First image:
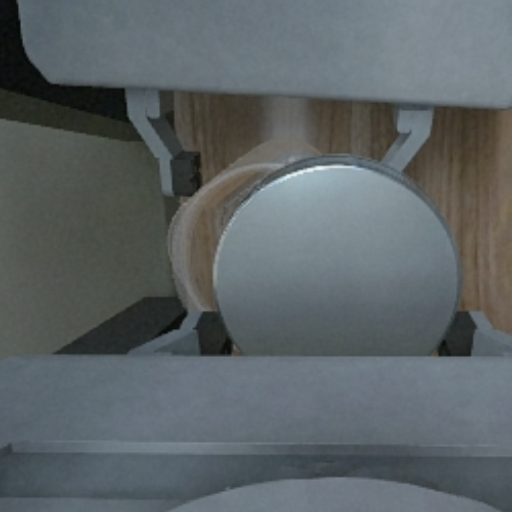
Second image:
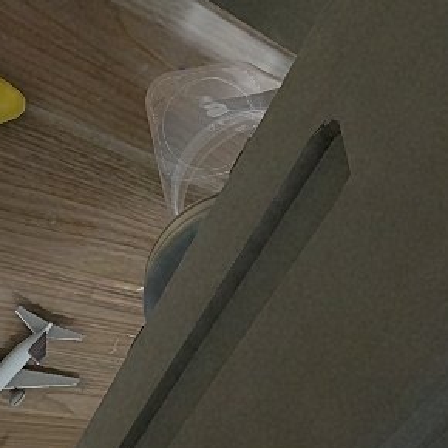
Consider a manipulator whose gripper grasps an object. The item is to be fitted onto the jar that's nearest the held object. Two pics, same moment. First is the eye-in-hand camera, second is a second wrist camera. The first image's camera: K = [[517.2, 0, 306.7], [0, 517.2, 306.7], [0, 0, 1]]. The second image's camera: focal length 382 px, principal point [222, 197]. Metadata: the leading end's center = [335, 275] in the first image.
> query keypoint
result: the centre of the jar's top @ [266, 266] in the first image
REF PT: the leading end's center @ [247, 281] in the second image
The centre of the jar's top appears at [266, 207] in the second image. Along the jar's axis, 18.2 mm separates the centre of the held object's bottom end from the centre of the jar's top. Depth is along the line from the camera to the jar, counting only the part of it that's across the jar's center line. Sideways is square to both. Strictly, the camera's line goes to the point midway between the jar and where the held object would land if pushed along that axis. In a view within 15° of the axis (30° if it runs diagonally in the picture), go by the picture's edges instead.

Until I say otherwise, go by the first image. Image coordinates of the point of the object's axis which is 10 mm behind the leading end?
[335, 285]
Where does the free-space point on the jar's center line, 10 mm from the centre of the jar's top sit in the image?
[263, 270]
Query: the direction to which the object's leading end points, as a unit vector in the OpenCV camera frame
[0.05, -0.40, 0.92]
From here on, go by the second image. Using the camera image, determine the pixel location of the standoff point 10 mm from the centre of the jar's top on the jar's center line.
[274, 218]
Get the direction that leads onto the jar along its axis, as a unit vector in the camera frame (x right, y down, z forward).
[-0.22, -0.44, 0.87]
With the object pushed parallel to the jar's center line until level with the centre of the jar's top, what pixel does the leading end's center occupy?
[236, 256]
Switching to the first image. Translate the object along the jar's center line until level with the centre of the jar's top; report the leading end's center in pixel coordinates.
[335, 267]
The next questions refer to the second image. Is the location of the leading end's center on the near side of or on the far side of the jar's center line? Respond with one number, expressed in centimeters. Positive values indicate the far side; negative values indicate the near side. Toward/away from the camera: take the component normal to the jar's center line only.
1.51
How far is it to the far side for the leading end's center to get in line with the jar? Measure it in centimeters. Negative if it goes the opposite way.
-1.51
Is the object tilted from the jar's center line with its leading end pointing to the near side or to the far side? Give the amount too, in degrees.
8 deg to the far side
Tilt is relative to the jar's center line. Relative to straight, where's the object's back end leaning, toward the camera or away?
It's leaning toward the camera.
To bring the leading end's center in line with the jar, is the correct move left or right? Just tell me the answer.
Right
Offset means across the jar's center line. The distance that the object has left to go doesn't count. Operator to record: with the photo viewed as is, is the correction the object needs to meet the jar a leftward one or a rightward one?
Rightward
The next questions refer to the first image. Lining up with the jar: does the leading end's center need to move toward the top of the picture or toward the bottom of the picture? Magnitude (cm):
0.02 cm up
